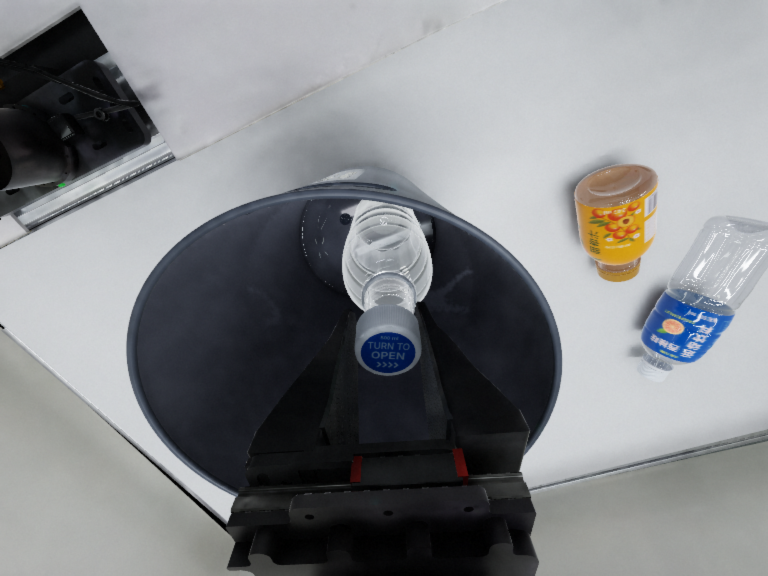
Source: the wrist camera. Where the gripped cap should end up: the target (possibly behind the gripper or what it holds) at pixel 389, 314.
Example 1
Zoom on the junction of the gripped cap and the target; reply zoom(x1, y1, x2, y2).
zoom(340, 260, 440, 360)
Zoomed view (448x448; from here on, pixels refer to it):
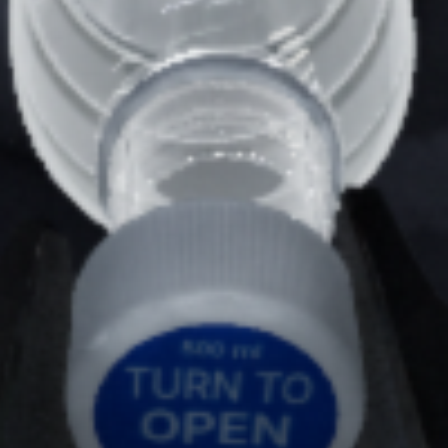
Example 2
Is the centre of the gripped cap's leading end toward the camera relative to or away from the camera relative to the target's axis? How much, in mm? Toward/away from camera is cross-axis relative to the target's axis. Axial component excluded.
Away, 1.5 mm
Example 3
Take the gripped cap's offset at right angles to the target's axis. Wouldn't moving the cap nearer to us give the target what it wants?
Yes
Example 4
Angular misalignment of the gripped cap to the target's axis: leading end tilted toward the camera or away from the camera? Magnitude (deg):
Toward, 5°
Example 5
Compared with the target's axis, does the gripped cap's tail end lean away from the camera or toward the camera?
Away
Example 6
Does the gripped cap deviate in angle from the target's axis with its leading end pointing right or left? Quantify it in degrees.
Right, 1°
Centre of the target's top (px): (223, 242)
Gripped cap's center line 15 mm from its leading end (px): (215, 408)
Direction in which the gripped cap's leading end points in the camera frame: [0.00, -0.52, 0.85]
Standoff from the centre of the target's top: 12.4 mm
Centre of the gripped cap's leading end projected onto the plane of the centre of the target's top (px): (212, 253)
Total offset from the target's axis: 2.0 mm
